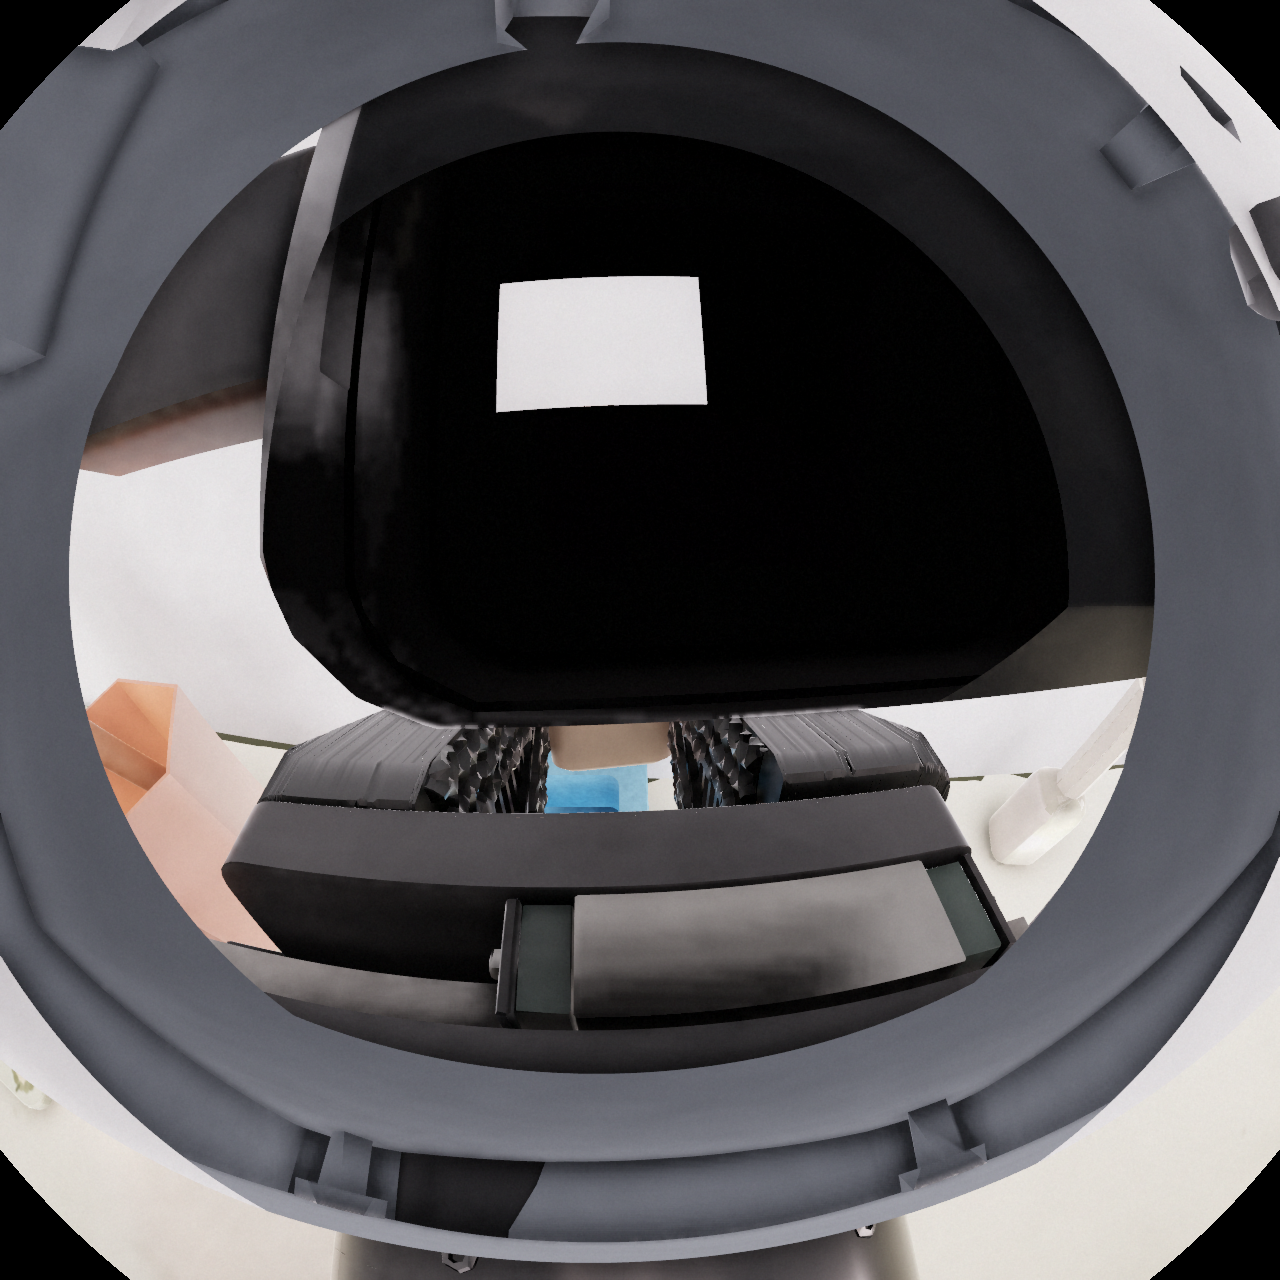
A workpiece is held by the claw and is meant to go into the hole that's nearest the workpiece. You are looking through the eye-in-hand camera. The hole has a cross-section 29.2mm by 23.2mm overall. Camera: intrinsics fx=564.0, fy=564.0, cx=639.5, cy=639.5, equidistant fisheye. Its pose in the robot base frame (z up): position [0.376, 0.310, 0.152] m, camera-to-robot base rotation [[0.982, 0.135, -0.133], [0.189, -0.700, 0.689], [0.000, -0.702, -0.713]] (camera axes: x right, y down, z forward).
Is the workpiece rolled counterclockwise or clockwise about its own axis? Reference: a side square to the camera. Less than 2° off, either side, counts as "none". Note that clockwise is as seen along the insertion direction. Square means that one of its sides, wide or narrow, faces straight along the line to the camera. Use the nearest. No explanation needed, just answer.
Counterclockwise
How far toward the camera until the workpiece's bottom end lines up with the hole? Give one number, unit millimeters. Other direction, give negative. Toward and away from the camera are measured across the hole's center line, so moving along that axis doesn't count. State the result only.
1.0
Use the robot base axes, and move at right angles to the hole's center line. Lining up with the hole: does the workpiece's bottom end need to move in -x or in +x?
-x
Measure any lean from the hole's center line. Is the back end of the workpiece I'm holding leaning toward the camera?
No.
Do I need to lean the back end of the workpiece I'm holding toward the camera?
Yes.
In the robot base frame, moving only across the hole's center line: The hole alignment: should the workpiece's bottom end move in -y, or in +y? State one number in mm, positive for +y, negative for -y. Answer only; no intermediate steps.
-5.8
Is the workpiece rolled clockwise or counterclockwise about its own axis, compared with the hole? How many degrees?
Counterclockwise, 7°
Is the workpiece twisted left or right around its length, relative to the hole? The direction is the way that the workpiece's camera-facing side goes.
Right
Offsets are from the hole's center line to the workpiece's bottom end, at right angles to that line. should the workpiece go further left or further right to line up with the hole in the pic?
further left
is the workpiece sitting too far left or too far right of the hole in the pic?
too far right
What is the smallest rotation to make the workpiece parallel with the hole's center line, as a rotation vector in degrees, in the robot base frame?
[11, 3, 0]
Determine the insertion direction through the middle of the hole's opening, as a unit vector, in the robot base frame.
[0.00, 0.00, -1.00]
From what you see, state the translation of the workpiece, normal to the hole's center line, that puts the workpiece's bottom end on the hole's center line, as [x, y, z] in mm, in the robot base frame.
[-12.4, -5.8, 0.0]
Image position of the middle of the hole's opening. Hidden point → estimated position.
x=567, y=809
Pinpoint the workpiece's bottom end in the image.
x=610, y=739
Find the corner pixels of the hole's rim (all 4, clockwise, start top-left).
x=521, y=774, x=619, y=774, x=619, y=846, x=513, y=845
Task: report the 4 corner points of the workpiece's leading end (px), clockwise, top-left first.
x=555, y=717, x=656, y=707, x=671, y=764, x=557, y=776
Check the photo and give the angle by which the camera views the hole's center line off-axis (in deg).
28°
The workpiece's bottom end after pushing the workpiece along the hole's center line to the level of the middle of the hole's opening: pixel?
x=614, y=800
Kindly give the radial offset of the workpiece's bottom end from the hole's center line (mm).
13.7 mm
